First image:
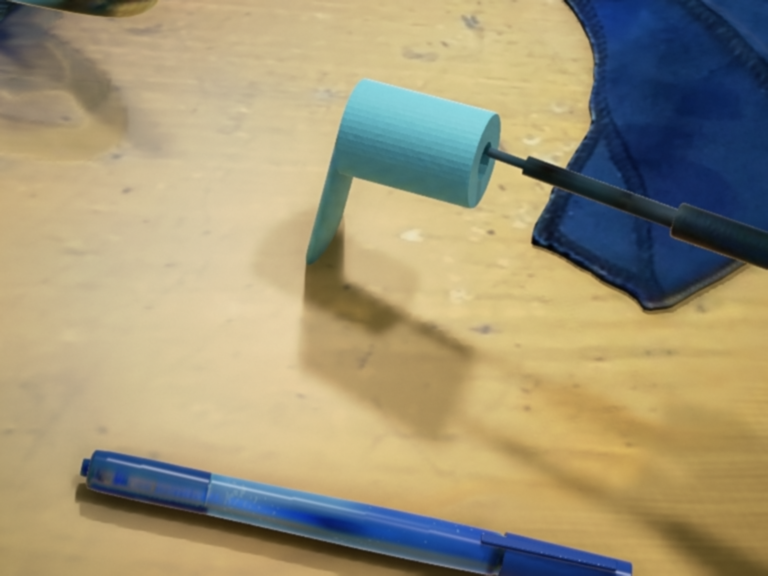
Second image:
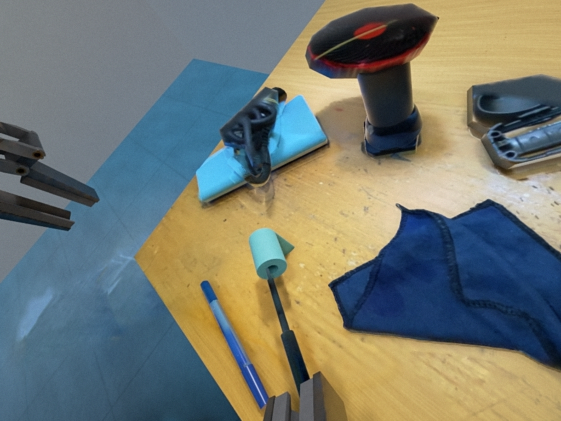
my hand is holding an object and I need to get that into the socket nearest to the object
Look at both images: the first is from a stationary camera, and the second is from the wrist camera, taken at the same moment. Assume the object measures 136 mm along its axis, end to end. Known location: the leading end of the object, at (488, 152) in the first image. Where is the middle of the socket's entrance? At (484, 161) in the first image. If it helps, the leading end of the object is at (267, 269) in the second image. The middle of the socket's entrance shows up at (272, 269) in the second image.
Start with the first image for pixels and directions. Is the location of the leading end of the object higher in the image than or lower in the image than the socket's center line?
higher

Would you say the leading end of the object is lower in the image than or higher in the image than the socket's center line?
higher

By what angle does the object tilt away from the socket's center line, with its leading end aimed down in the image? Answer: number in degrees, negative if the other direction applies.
-4

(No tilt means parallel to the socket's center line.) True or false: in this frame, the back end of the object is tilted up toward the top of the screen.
False

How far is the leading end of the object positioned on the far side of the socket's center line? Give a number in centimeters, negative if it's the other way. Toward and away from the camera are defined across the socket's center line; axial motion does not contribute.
-0.49

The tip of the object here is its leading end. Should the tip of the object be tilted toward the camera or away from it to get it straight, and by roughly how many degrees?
Away from the camera, 3°

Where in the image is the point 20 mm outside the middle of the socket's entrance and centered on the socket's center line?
(565, 182)

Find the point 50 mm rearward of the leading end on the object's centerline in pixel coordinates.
(692, 223)

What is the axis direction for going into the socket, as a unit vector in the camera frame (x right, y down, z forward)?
[-0.93, -0.26, 0.25]

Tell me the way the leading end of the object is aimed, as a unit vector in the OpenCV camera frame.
[-0.92, -0.34, 0.19]

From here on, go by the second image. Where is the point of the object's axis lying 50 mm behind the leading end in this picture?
(289, 339)

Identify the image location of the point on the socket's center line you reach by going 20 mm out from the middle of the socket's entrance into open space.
(279, 292)

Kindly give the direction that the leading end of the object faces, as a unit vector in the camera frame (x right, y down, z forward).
[-0.30, -0.66, 0.69]

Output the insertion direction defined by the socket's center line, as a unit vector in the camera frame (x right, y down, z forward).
[-0.27, -0.60, 0.75]

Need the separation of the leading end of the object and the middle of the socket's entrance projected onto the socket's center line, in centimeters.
0.15 cm

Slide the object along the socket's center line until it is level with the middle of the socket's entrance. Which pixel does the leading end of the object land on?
(266, 267)

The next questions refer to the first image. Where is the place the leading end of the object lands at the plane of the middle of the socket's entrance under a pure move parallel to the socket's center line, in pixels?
(482, 150)

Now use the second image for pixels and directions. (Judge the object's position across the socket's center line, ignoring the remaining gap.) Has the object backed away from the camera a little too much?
No

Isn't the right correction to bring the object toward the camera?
No

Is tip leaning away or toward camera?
toward

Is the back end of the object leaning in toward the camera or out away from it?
away
